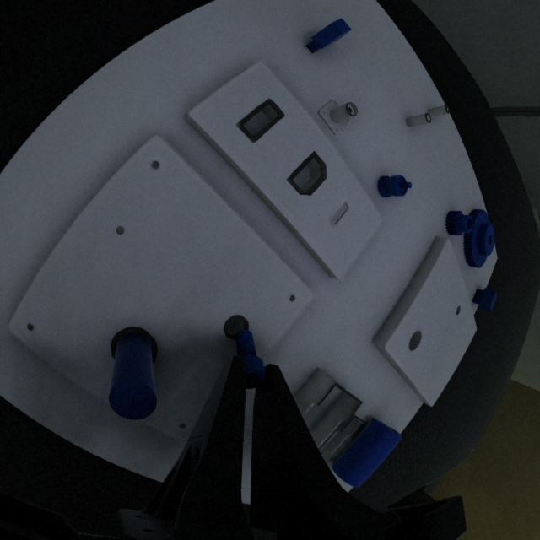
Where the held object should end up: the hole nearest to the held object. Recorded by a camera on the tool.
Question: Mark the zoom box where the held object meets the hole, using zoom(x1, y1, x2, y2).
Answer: zoom(190, 290, 290, 390)
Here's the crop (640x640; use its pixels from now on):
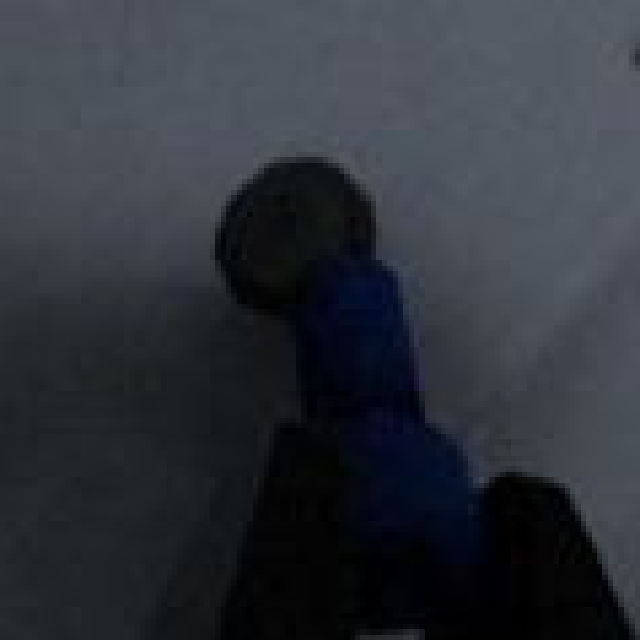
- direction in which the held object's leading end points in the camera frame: [-0.17, -0.42, 0.89]
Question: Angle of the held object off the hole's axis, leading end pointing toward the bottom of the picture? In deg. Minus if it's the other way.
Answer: -15
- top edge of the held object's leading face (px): (344, 248)
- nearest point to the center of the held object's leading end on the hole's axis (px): (308, 254)
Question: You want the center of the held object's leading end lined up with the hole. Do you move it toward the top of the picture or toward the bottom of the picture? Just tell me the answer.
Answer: up
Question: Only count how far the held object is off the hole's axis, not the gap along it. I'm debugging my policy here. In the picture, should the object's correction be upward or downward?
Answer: Upward
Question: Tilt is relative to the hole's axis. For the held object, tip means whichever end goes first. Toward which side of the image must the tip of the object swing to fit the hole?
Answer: Left
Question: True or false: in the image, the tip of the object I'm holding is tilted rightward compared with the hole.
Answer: True
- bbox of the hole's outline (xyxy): [240, 185, 352, 296]
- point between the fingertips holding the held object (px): (368, 473)
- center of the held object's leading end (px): (344, 293)
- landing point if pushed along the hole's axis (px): (332, 280)
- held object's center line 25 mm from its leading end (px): (381, 537)
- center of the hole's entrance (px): (297, 241)
